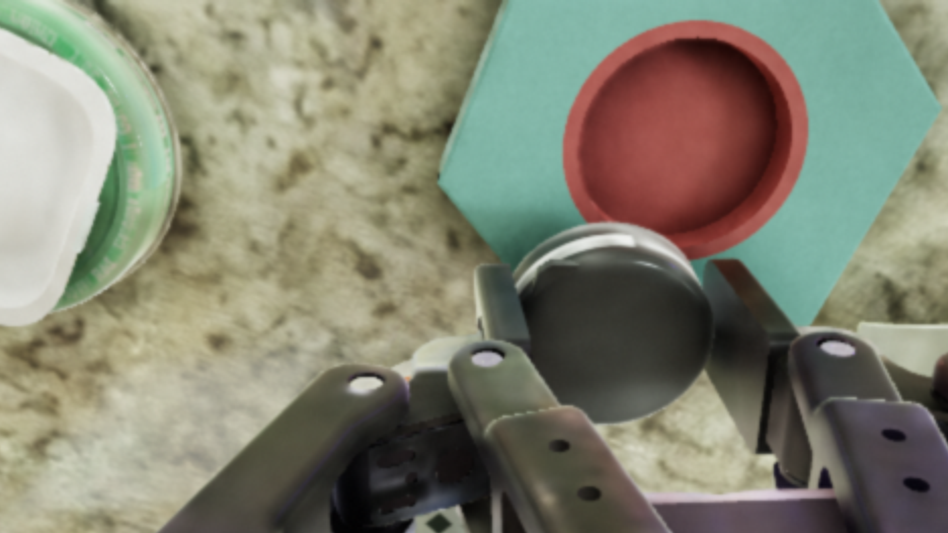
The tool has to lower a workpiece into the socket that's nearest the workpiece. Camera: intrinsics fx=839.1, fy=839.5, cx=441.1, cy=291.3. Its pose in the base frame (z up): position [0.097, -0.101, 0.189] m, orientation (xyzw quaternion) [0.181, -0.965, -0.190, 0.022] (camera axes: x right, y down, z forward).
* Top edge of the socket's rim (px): (696, 37)
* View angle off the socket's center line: 19°
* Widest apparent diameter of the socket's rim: 222 px
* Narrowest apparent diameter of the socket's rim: 200 px
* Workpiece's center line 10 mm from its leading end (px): (607, 335)
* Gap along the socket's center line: 9 mm
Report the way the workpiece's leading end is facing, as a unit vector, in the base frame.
[0.07, -0.14, -0.99]
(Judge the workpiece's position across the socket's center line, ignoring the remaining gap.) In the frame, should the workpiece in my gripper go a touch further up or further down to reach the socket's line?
up
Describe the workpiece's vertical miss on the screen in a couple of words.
Too far down
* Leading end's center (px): (599, 308)
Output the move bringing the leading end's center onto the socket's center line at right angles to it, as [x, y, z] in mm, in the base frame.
[-3.8, -35.2, 0.0]
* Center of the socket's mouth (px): (684, 147)
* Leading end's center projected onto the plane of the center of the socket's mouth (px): (593, 291)
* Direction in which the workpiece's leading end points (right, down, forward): [0.01, -0.51, 0.86]
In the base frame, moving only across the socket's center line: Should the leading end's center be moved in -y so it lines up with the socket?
Yes
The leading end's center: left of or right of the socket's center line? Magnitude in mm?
Left, 16 mm
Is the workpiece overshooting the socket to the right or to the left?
left
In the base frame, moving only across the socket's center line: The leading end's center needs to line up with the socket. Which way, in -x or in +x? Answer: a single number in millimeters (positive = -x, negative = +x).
4
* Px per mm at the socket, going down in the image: 5.0
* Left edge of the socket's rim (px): (578, 146)
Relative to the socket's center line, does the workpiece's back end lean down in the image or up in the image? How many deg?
Down, 9°
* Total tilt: 9°
